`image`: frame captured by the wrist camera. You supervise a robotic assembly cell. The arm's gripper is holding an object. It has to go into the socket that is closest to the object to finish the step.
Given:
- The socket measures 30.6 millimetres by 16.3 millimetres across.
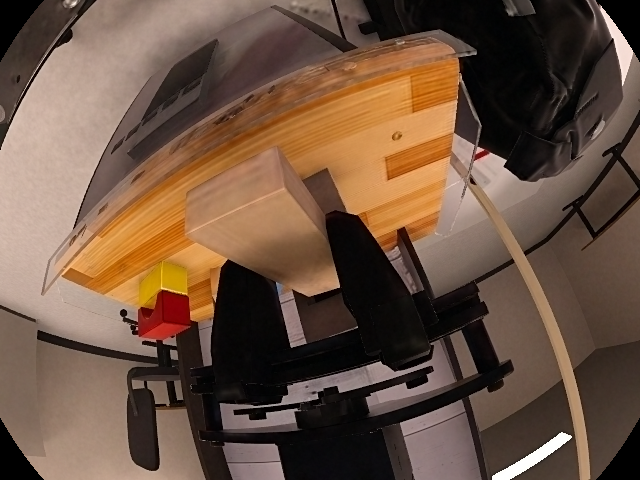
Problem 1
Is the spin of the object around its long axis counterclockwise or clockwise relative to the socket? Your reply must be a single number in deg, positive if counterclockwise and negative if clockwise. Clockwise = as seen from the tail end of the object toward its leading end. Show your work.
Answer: Across its leading end, its midline runs from (306, 284) to (356, 268)
Matched to the socket, that would run from (306, 286) to (355, 266)
So it's rolled about 5° clockwise
=> -5
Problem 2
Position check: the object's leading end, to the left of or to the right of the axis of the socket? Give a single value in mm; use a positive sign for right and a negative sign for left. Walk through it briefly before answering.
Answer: Leading end at (330, 277), socket at (328, 282)
Gap along the axis ≈ 1.7 mm
Pushed straight in, it lands at (331, 278)
Its miss has a component of 3.0 px right
Scale that way ≈ 1.74 px/mm
Offset = 3.0 / 1.74 = 1.7 mm
=> 1.7
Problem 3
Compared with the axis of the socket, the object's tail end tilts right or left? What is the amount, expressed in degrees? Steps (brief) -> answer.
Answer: Leading end at (330, 277)
50 mm back along its center line: (293, 249)
If it were straight, that would be at (285, 241)
The difference has a component of 8.3 px right
At about 2.45 px/mm, that's 8.3 / 2.45 = 3.4 mm
Its tail end leans asin(3.4 / 50) = 4° that way, so its leading end points left
=> 4° right
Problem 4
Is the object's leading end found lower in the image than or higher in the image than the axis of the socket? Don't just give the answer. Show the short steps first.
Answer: Leading end at (330, 277), socket at (328, 282)
Gap along the axis ≈ 1.7 mm
Pushed straight in, it lands at (331, 278)
Its miss has a component of 4.2 px toward the top of the picture
Scale that way ≈ 1.76 px/mm
Offset = 4.2 / 1.76 = 2.4 mm
=> Higher
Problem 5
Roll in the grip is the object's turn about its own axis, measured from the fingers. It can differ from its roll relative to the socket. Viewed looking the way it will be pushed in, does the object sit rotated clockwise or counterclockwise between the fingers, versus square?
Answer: clockwise
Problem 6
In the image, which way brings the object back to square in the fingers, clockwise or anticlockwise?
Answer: anticlockwise
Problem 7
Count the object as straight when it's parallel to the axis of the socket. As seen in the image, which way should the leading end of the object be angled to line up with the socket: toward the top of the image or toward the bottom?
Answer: bottom
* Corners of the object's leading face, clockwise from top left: (303, 272), (352, 256), (359, 281), (308, 297)
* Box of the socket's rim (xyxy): [300, 258, 359, 306]
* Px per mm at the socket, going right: 1.7
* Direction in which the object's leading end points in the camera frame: [0.30, 0.34, 0.89]
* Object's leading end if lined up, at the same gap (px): (327, 281)
